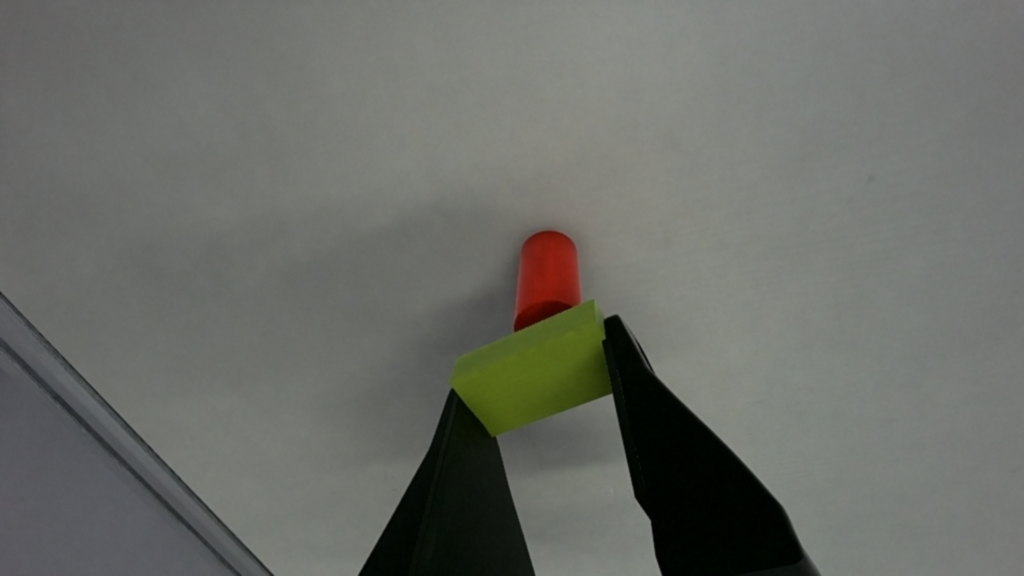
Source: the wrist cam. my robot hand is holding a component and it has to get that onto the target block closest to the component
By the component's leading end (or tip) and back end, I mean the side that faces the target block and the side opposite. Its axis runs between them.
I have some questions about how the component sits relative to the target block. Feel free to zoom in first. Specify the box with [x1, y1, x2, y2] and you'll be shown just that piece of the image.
[430, 200, 700, 470]
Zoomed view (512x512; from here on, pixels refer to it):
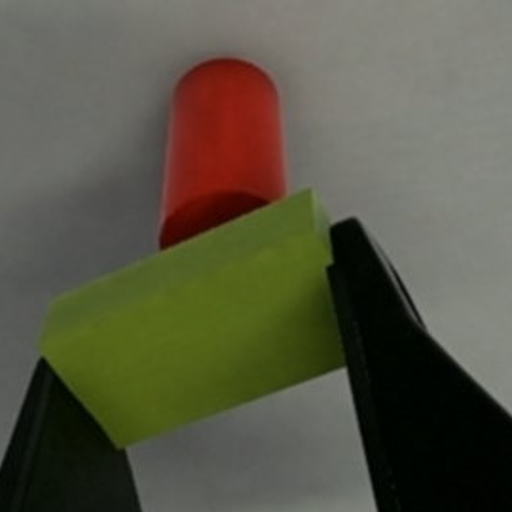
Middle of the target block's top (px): [225, 245]
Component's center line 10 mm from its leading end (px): [207, 337]
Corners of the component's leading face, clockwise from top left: [51, 298], [311, 185], [379, 302], [126, 399]
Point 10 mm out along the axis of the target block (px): [225, 280]
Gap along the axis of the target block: 15.8 mm
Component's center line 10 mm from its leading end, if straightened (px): [211, 342]
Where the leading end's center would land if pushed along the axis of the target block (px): [212, 242]

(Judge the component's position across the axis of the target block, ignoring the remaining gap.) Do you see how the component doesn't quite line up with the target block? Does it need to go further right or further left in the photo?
It needs to go further right.

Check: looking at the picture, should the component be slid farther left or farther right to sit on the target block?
Farther right

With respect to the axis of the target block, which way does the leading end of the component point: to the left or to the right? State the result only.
Right

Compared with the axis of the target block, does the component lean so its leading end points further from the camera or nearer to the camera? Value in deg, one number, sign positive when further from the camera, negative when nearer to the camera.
5
